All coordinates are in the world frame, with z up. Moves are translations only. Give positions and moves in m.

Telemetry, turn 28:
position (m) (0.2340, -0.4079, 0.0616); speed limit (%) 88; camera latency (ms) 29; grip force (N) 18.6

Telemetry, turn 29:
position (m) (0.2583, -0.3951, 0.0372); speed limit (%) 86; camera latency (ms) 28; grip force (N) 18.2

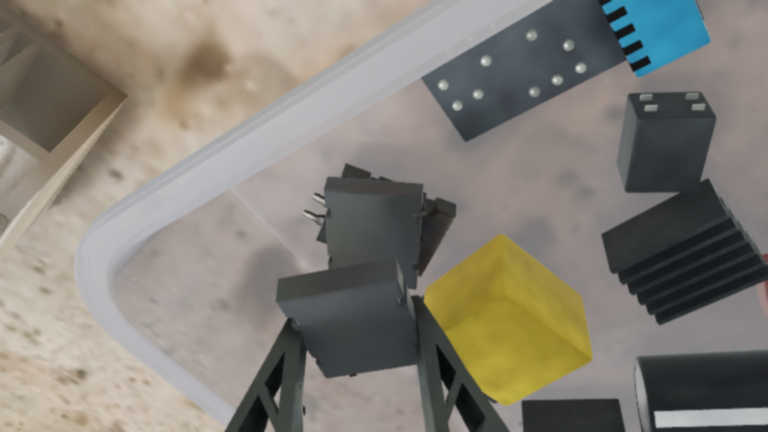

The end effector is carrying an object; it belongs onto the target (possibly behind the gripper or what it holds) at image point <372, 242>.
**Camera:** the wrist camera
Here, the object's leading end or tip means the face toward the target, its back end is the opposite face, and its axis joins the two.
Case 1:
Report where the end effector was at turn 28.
(0.2340, -0.4079, 0.0616)
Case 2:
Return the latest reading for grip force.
18.2 N
